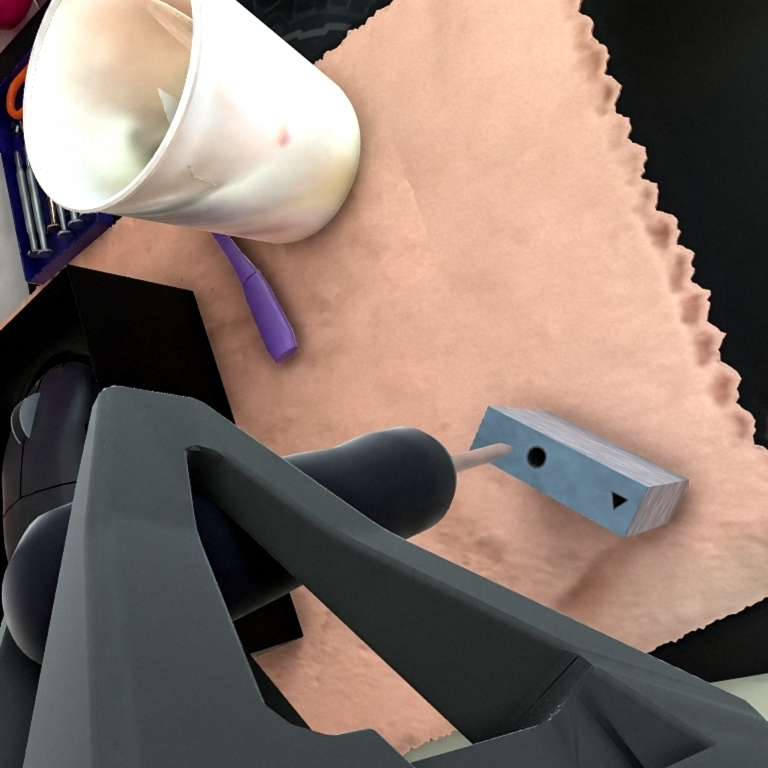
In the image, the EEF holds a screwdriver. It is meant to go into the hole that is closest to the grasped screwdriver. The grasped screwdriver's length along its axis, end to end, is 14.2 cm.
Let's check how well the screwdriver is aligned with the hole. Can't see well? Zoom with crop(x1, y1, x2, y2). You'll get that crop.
crop(430, 350, 570, 490)
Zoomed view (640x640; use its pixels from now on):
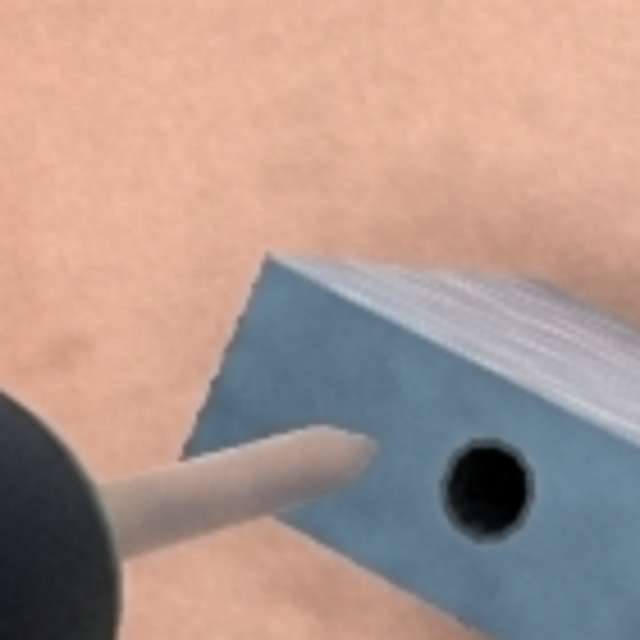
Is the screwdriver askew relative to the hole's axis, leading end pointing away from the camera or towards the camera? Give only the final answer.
away
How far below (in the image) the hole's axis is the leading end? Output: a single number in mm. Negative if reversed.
-2.7
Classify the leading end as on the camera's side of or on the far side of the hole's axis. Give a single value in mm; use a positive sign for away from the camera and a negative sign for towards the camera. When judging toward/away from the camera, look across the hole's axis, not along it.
1.5
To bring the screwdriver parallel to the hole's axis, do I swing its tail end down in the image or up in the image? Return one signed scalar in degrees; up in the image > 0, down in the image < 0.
6
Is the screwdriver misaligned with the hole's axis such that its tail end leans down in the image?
yes
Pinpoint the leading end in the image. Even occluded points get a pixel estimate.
[368, 447]
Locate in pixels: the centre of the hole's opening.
[487, 489]
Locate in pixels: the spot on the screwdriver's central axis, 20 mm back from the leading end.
[238, 490]
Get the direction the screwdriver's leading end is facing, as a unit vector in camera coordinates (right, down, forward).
[0.49, -0.04, 0.87]
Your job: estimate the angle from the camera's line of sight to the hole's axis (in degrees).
23
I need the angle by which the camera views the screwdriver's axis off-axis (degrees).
21
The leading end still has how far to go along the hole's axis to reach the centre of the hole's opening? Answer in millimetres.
13.5 mm
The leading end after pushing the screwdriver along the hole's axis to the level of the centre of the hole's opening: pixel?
[462, 445]
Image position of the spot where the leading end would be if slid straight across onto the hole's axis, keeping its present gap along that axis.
[394, 493]
